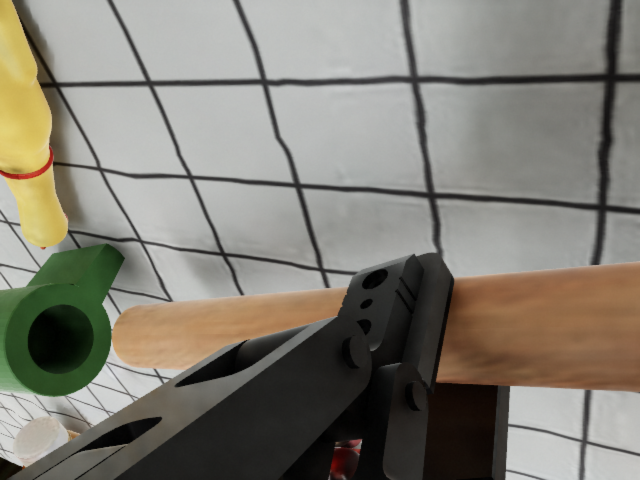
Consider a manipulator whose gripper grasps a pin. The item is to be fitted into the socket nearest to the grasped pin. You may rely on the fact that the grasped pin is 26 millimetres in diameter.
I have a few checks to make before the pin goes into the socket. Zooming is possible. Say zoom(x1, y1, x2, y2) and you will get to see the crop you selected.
zoom(0, 90, 390, 480)
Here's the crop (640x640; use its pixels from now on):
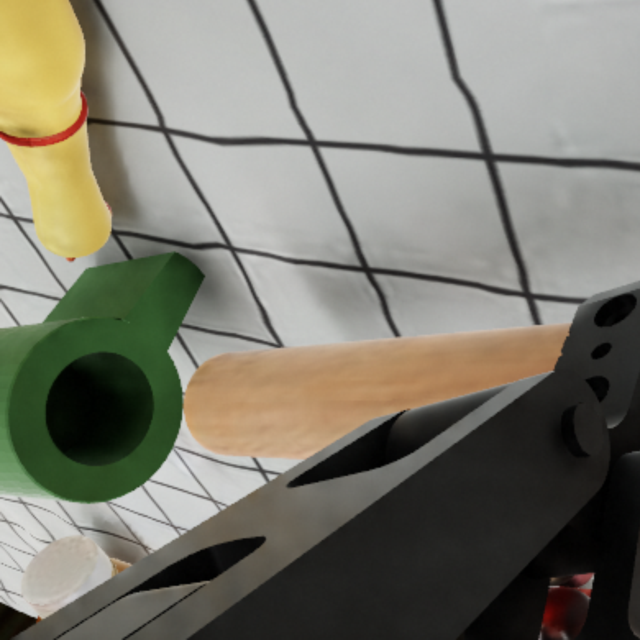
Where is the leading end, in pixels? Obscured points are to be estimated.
(229, 403)
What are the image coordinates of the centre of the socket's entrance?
(101, 408)
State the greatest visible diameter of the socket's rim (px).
116
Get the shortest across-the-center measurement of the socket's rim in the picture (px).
106
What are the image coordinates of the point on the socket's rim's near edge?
(45, 409)
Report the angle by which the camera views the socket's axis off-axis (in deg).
28.1
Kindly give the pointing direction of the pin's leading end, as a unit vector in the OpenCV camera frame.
[-0.71, 0.12, 0.70]
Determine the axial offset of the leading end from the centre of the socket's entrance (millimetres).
31.1
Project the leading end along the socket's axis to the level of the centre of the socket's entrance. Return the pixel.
(162, 404)
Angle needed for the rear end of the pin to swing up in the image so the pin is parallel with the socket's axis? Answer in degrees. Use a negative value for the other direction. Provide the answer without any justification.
0.0
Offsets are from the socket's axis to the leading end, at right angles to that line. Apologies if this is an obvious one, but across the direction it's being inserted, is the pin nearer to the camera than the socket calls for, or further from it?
further
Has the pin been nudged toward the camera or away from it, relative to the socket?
Away from it
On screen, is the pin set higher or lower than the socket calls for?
higher
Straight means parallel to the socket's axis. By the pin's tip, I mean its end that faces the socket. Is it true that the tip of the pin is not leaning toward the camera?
Yes
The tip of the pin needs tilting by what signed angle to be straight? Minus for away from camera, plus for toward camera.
+6.1°
